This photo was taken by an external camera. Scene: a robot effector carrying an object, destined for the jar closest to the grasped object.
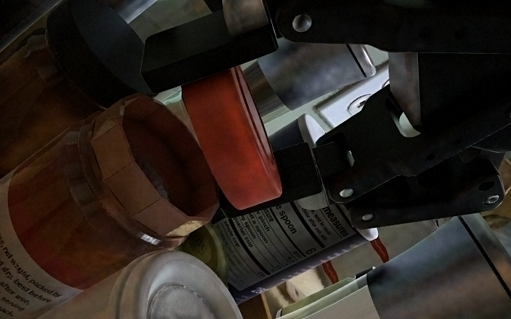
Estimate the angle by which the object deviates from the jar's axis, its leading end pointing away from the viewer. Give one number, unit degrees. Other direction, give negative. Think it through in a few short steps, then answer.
Leading end at (213, 131)
10 mm back along its center line: (241, 120)
If it were straight, that would be at (237, 115)
The difference has a component of 1.2 px away from the viewer
At about 0.81 px/mm, that's 1.2 / 0.81 = 1.5 mm
Its tail end leans asin(1.5 / 10) = 9° that way, so its leading end points toward the viewer
Final answer: -9
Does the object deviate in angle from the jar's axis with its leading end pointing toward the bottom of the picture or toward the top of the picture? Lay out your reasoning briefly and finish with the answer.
Leading end at (213, 131)
10 mm back along its center line: (241, 120)
If it were straight, that would be at (237, 115)
The difference has a component of 6.6 px toward the bottom of the picture
At about 3.06 px/mm, that's 6.6 / 3.06 = 2.2 mm
Its tail end leans asin(2.2 / 10) = 13° that way, so its leading end points toward the top of the picture
Final answer: up
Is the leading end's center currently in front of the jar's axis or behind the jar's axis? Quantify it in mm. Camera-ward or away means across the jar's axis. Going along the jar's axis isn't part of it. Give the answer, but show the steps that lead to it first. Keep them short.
Leading end at (213, 131), jar at (174, 155)
Gap along the axis ≈ 14.2 mm
Pushed straight on, it lands at (180, 152)
Its miss has a component of 6.6 px away from the viewer
Scale that way ≈ 1.27 px/mm
Offset = 6.6 / 1.27 = 5.2 mm
Final answer: 5.2 mm behind
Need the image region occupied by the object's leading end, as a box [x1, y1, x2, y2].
[176, 51, 243, 210]
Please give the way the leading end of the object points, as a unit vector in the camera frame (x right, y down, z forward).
[-0.93, 0.34, 0.11]
